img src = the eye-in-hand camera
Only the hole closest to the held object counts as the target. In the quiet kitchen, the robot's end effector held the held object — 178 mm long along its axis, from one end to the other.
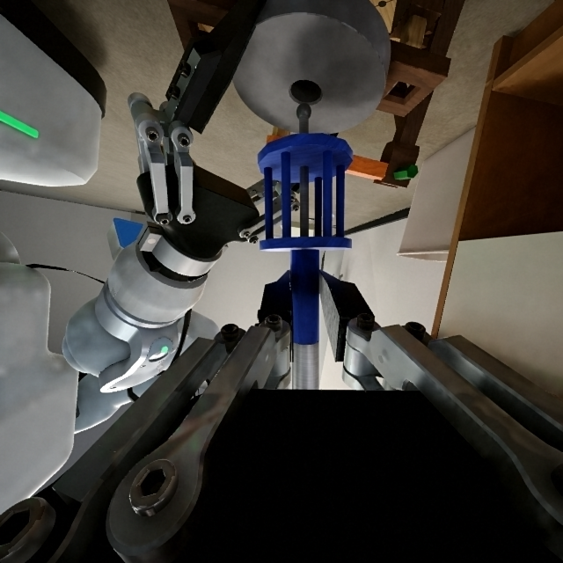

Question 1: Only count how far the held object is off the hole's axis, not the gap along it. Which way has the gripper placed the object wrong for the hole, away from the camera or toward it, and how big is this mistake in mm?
Toward the camera, 4.2 mm.

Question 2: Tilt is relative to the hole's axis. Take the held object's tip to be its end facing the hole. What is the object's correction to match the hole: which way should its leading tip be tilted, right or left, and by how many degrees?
Right, 10.0 degrees

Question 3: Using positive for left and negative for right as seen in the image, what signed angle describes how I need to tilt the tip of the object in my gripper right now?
-10.0°
